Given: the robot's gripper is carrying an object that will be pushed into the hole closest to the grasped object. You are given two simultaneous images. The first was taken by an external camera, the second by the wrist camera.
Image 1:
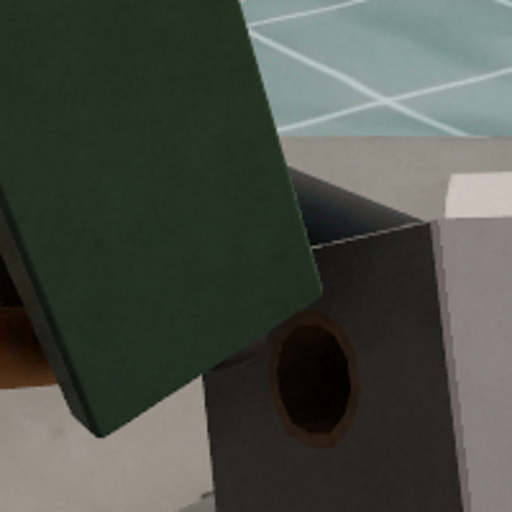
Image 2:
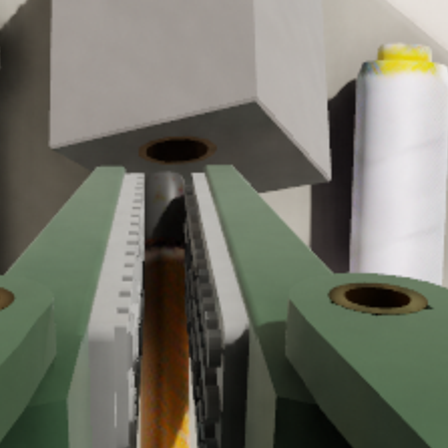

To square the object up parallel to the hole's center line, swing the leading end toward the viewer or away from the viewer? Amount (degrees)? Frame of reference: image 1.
0 deg

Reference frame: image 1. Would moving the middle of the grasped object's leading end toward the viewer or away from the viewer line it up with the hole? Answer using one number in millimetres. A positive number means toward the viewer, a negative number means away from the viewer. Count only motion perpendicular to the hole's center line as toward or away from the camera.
0

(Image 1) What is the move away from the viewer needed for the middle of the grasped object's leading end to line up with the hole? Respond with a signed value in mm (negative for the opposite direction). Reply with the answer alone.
0

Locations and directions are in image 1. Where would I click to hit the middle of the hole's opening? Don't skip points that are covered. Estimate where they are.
(312, 379)

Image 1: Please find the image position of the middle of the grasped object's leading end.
(248, 330)

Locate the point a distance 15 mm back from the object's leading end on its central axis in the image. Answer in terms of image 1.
(105, 339)

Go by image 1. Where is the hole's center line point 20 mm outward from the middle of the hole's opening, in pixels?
(127, 396)

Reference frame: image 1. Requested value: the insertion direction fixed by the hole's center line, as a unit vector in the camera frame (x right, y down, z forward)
[0.84, -0.03, 0.55]

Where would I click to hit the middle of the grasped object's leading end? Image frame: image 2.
(164, 177)

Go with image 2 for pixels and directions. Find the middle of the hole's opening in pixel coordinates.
(177, 151)

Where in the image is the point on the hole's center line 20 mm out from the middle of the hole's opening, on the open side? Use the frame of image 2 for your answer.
(178, 260)

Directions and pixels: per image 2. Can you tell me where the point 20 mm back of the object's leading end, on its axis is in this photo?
(164, 292)

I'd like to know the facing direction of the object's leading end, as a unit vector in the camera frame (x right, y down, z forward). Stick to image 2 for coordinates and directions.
[0.01, -0.98, 0.18]

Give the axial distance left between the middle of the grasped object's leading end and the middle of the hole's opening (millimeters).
7

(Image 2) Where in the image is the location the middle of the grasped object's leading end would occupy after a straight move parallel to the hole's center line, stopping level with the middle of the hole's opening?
(163, 141)

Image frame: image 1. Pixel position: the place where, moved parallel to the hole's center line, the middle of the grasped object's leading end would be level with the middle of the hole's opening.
(306, 326)
